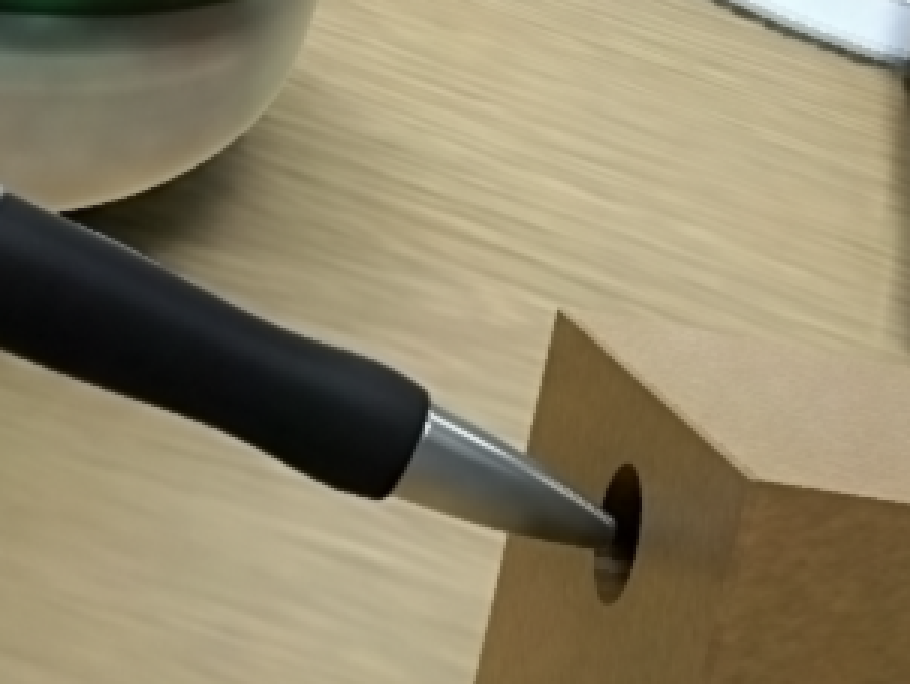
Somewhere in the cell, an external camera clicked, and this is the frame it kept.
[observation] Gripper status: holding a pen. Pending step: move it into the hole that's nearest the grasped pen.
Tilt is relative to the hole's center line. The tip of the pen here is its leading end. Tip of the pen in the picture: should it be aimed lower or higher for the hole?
higher
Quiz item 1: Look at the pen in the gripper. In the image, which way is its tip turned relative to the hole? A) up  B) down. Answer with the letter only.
B
